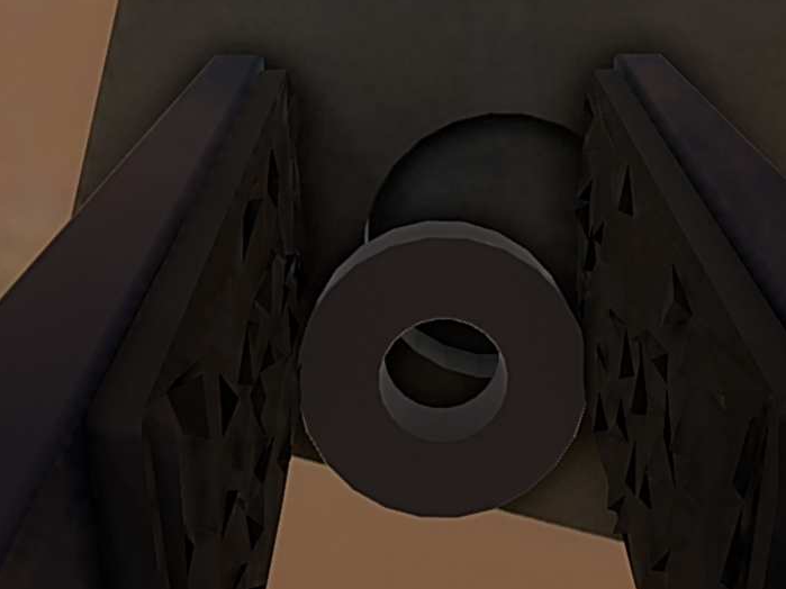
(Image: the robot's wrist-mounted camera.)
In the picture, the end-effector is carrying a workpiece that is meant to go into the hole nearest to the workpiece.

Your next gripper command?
Tilt the workpiece's back end 6 degrees away from the camera, pivoting on its leading end. Shift the workpiece 0.64 cm right and 0.72 cm toward the camera. Then guide it straight in.
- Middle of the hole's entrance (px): (502, 250)
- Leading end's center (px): (441, 350)
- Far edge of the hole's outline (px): (517, 377)
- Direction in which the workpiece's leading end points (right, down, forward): [-0.05, -0.19, 0.98]
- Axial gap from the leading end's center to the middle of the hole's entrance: 0.37 cm
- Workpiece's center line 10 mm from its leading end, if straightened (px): (443, 395)
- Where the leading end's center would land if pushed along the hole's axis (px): (441, 336)
